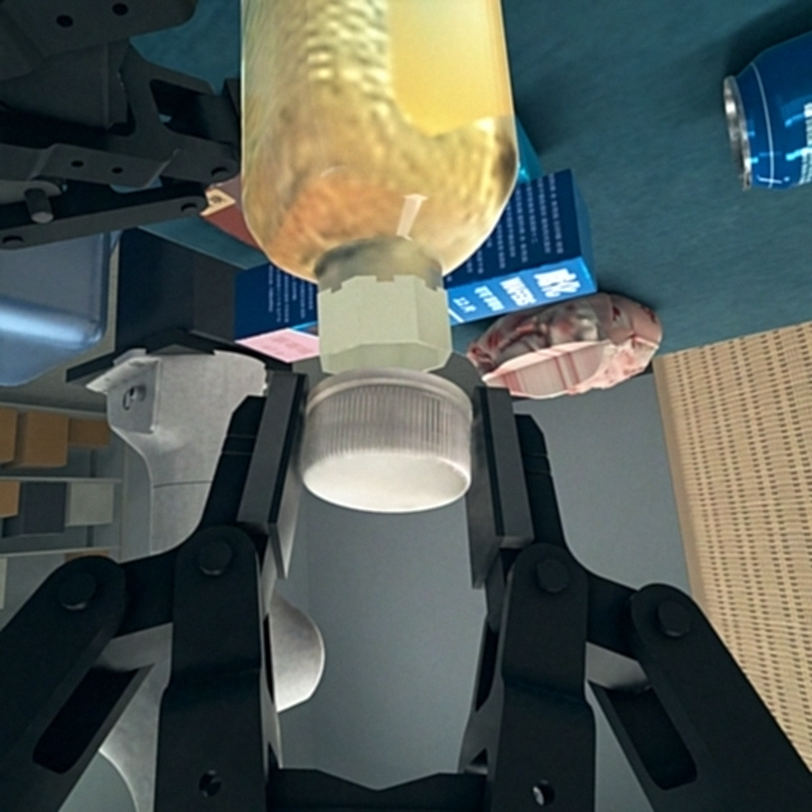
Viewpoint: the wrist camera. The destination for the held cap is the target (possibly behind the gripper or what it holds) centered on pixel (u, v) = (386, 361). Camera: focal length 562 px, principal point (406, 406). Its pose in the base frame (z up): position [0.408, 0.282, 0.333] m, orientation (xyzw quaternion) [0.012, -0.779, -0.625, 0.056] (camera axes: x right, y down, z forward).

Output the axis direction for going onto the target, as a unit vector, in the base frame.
[0.00, 0.00, -1.00]
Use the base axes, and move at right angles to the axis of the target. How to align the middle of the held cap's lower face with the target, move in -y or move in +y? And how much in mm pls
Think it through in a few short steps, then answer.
Move right ≈ 0.0 mm, along [-1.00, -0.07, 0.00]
Move away from the camera ≈ 0.3 mm, along [-0.07, 1.00, 0.00]
y: 0.0 × -0.07 + 0.3 × 1.0 = 0.3 mm
=> +y, 0.3 mm
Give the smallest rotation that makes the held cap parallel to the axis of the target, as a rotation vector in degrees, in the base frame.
[-16, -7, 0]
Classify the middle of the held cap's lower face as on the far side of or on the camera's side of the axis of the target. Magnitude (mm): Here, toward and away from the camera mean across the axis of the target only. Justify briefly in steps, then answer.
Leading end at (389, 410), target at (386, 361)
Gap along the axis ≈ 11.5 mm
Pushed straight on, it lands at (385, 361)
Its miss has a component of 0.4 px towards the camera
Scale that way ≈ 1.28 px/mm
Offset = 0.4 / 1.28 = 0.3 mm
=> Camera's side, 0.3 mm
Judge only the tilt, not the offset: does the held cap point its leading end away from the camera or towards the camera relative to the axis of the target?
Away
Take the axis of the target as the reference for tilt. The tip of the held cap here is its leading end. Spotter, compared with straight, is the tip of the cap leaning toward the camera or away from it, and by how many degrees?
Away from the camera, 17°
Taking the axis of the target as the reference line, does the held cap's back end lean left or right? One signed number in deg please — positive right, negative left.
-6
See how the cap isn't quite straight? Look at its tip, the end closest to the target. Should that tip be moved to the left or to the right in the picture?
Left
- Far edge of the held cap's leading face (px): (389, 445)
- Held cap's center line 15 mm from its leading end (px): (386, 473)
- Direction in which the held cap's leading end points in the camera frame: [0.02, -0.87, 0.49]
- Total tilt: 18°
